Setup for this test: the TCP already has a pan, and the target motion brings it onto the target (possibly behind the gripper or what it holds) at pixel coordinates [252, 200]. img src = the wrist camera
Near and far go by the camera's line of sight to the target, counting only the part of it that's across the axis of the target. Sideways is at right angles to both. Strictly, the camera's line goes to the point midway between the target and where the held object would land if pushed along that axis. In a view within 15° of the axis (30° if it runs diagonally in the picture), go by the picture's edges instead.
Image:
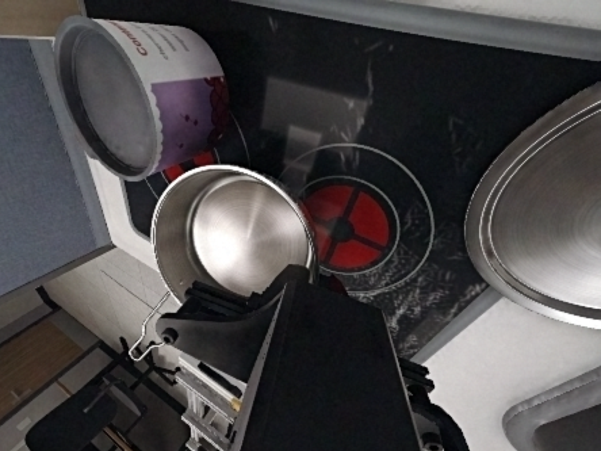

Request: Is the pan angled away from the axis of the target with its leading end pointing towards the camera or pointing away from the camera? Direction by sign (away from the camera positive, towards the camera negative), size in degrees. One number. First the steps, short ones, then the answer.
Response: If it were straight, the pan would be seen about 47° from end-on
It's seen about 30° from end-on
Its back end leans 47 - 30 = 17° towards the camera, so its leading end points away from the camera
Answer: 17
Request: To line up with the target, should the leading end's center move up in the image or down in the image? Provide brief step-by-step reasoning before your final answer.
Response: Leading end at (246, 243), target at (252, 200)
Gap along the axis ≈ 20.3 mm
Pushed straight on, it lands at (262, 229)
Its miss has a component of 29.6 px down in the image
Scale that way ≈ 1.52 px/mm
Offset = 29.6 / 1.52 = 19.5 mm
Answer: Up
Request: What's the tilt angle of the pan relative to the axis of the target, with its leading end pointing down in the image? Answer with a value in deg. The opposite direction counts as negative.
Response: 2
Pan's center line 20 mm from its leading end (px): (233, 255)
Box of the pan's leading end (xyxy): [188, 173, 314, 302]
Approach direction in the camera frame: [0.52, -0.53, 0.67]
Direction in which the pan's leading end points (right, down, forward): [0.36, -0.38, 0.86]
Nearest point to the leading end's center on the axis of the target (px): (234, 212)
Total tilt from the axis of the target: 17 degrees
